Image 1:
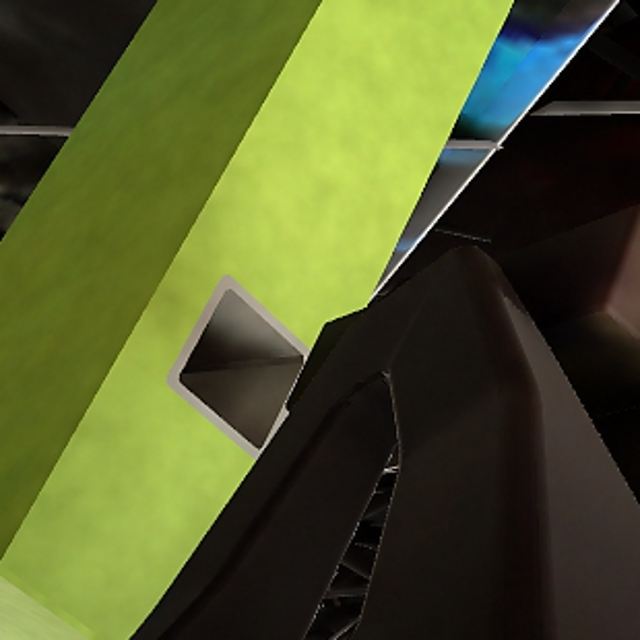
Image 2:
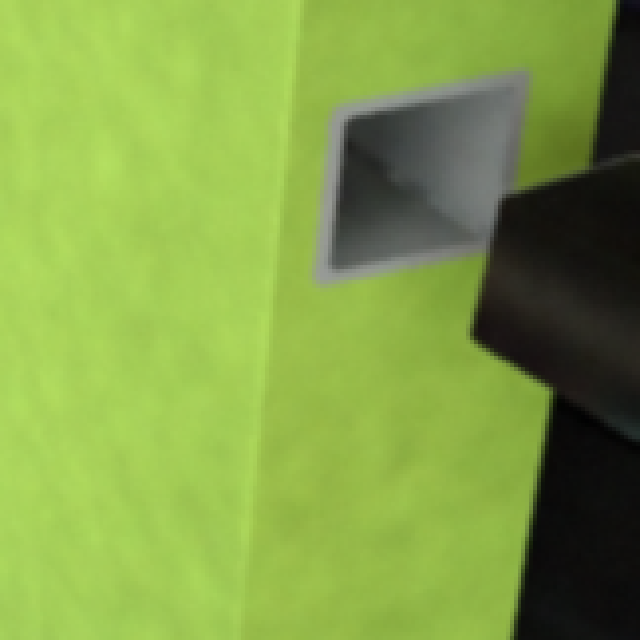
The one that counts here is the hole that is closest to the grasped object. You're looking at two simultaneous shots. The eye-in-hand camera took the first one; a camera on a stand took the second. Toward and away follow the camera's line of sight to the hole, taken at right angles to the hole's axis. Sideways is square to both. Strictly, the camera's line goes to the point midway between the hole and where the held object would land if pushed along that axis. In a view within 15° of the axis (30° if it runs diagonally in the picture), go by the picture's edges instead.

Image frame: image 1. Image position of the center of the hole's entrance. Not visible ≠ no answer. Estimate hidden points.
[244, 368]
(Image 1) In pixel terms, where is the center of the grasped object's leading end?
[345, 398]
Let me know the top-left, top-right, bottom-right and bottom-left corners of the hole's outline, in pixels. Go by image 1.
[227, 285], [306, 358], [260, 451], [176, 379]
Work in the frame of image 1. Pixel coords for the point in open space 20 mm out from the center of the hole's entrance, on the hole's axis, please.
[386, 355]
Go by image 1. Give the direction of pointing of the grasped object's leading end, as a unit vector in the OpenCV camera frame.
[-0.61, 0.29, 0.74]
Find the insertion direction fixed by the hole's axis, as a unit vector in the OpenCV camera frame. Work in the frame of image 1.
[-0.69, 0.14, 0.71]
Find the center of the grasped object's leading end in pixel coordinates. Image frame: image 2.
[550, 246]
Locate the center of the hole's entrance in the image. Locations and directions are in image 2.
[420, 179]
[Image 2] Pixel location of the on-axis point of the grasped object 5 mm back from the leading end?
[626, 286]
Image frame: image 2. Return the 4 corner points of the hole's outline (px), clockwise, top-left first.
[345, 117], [515, 84], [492, 238], [328, 272]
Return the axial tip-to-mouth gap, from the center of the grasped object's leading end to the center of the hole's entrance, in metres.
0.014 m
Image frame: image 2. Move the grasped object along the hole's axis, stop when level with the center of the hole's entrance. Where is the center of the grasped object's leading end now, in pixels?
[391, 150]
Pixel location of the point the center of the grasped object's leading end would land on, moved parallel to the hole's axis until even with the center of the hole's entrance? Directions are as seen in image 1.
[248, 404]
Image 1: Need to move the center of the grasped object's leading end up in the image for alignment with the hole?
Yes
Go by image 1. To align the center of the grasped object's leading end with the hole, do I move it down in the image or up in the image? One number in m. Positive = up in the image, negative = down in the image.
+0.004
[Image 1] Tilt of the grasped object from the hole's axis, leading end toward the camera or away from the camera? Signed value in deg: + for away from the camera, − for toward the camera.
+5
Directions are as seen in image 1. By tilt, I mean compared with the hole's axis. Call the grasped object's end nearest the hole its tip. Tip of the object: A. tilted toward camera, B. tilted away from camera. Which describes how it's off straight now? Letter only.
B
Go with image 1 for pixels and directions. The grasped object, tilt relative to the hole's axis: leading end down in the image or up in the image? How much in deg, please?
Down, 8 deg
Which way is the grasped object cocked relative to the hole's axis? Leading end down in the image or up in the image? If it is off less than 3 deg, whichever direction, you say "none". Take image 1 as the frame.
Down
